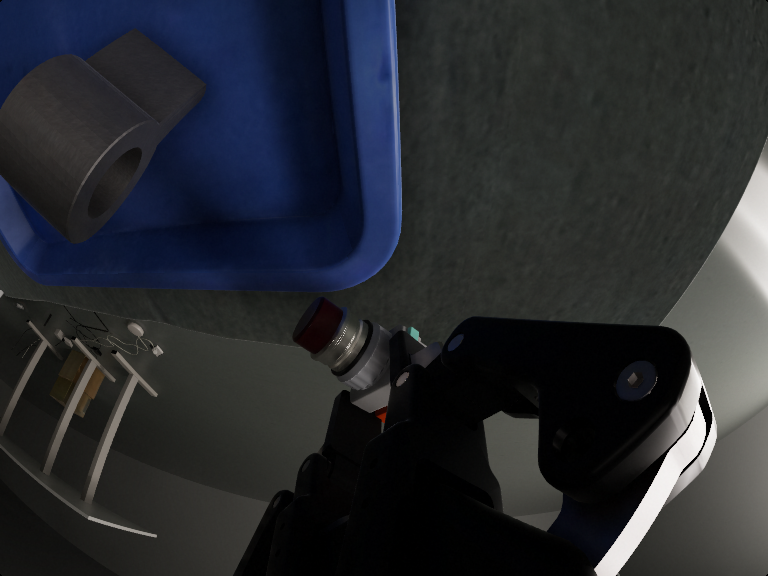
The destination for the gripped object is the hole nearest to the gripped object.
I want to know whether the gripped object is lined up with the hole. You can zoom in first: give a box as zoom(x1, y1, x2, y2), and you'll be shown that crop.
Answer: zoom(0, 50, 470, 520)
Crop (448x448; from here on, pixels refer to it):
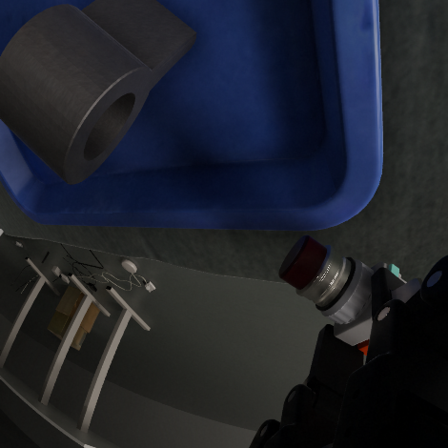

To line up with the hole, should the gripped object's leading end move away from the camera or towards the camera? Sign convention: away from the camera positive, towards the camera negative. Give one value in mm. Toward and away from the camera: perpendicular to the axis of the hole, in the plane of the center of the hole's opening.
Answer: +1

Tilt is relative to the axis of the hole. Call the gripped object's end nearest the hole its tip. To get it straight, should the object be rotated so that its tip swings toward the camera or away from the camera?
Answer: Toward the camera

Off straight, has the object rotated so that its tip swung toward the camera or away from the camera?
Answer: Away from the camera

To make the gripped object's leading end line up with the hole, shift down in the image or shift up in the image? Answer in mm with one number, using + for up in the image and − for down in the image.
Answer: -2

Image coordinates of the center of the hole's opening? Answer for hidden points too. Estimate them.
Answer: (109, 126)

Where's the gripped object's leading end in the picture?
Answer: (291, 254)

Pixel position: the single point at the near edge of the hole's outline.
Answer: (99, 118)

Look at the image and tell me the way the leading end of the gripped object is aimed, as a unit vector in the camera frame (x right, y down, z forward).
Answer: [-0.75, -0.57, -0.32]

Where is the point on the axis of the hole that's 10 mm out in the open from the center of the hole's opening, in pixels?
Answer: (128, 142)

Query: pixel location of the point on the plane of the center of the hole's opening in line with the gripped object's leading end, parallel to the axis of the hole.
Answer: (113, 121)
